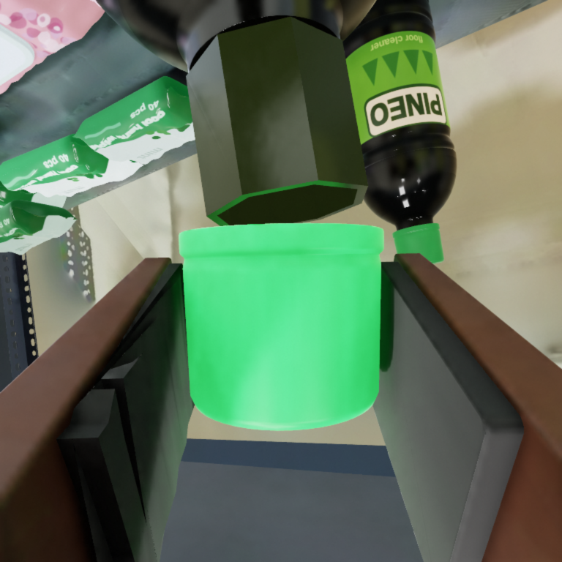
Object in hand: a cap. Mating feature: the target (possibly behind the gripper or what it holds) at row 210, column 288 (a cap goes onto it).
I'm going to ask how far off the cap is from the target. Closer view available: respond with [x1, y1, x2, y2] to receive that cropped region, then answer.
[150, 140, 450, 440]
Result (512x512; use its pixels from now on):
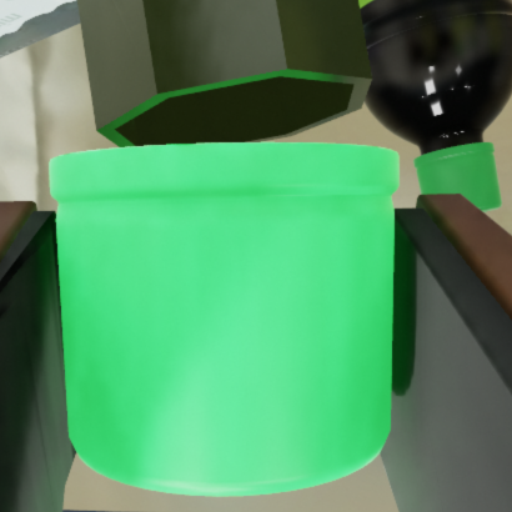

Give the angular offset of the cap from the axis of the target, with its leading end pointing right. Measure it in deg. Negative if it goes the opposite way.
8

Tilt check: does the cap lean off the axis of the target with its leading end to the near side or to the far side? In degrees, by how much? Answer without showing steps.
6 deg to the near side

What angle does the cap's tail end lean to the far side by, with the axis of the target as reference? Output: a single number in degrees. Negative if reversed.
6
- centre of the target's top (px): (236, 120)
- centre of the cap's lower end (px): (223, 158)
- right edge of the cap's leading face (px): (394, 154)
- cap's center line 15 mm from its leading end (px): (227, 325)
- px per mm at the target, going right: 11.1
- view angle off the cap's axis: 86 deg
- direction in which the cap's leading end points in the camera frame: [-0.02, -1.00, -0.05]
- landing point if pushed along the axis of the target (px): (218, 123)
